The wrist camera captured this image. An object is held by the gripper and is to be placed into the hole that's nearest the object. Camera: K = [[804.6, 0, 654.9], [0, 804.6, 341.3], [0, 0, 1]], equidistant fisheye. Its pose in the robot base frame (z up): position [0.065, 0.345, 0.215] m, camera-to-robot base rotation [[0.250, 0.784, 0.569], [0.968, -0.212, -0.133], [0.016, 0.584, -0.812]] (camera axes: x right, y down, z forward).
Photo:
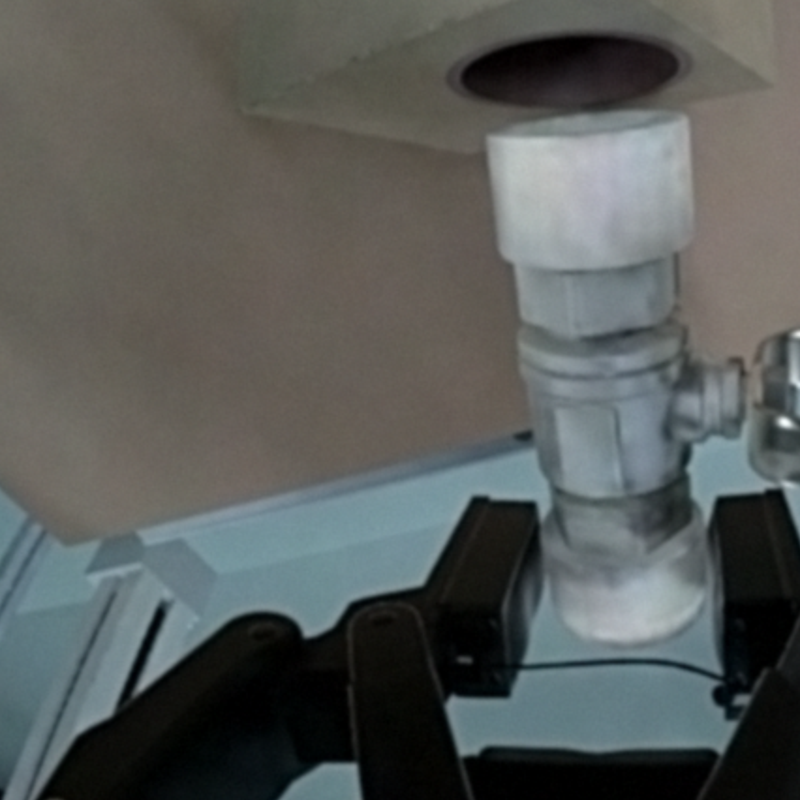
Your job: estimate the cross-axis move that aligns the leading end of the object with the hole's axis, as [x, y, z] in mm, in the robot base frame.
[-2.5, -1.5, 3.2]

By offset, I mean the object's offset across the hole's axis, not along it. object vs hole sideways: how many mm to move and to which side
2.3 mm, left

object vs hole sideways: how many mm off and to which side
2.3 mm, right

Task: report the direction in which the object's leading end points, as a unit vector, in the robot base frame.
[-0.96, 0.19, -0.23]

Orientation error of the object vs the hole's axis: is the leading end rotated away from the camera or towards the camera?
towards

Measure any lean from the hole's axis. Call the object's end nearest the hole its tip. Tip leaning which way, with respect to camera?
Toward the camera.

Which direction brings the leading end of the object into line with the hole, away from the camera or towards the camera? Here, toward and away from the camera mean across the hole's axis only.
towards

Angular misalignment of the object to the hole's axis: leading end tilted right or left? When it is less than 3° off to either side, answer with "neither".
neither
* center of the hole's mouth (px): [570, 74]
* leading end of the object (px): [586, 121]
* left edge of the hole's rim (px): [461, 83]
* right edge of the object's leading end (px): [687, 114]
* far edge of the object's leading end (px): [584, 111]
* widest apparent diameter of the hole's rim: 219 px
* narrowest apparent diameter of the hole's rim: 69 px
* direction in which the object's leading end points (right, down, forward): [-0.06, -0.92, -0.39]
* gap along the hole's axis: 7.2 mm
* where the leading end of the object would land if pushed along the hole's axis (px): [584, 80]
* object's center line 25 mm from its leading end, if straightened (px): [596, 270]
